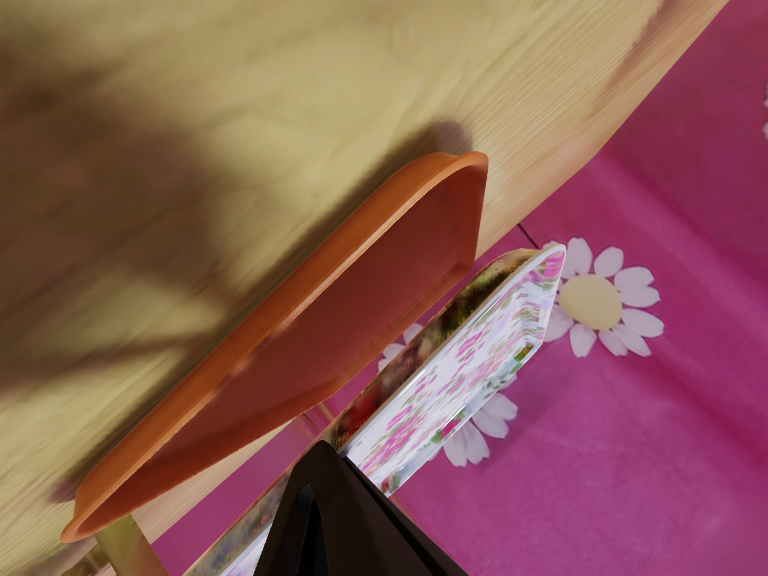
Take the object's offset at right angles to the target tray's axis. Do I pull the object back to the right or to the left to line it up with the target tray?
right
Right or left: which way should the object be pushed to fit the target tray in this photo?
It should be pushed to the right.
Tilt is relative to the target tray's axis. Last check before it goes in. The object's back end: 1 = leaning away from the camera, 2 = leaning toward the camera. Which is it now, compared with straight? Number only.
2
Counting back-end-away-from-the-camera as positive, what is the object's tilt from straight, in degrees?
-15 degrees
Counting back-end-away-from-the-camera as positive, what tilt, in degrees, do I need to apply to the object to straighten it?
15 degrees
